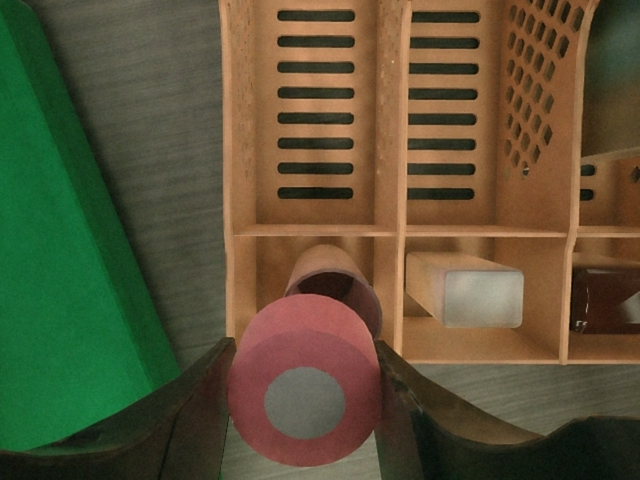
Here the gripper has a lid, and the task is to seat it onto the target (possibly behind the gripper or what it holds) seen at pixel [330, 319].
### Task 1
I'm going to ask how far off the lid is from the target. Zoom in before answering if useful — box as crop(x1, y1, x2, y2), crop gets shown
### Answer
crop(180, 220, 440, 480)
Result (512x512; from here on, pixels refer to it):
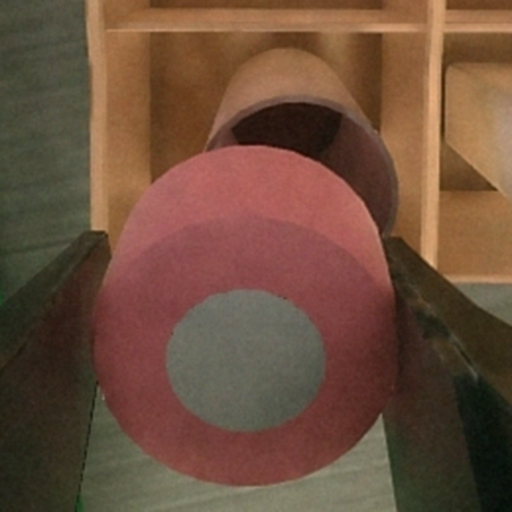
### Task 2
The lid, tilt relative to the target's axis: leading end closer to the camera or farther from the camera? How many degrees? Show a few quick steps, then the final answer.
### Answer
Leading end at (250, 272)
20 mm back along its center line: (246, 341)
If it were straight, that would be at (247, 321)
The difference has a component of 20.5 px farther from the camera
At about 6.83 px/mm, that's 20.5 / 6.83 = 3.0 mm
Its back end leans asin(3.0 / 20) = 9° that way, so its leading end points closer to the camera
Final answer: 9° closer
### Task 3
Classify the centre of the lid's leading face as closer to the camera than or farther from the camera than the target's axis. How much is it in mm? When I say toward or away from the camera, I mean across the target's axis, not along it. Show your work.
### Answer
Leading end at (250, 272), target at (296, 196)
Gap along the axis ≈ 30.3 mm
Pushed straight on, it lands at (253, 219)
Its miss has a component of 22.1 px farther from the camera
Scale that way ≈ 4.88 px/mm
Offset = 22.1 / 4.88 = 4.5 mm
Final answer: 4.5 mm farther
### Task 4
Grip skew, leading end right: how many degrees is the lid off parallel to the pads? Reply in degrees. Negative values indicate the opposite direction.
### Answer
0
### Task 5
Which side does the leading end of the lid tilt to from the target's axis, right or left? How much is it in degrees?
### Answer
1° right
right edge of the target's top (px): (399, 192)
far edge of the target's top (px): (299, 297)
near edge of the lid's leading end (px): (244, 145)
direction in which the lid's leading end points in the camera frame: [-0.01, -0.22, 0.98]
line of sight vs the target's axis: 15°
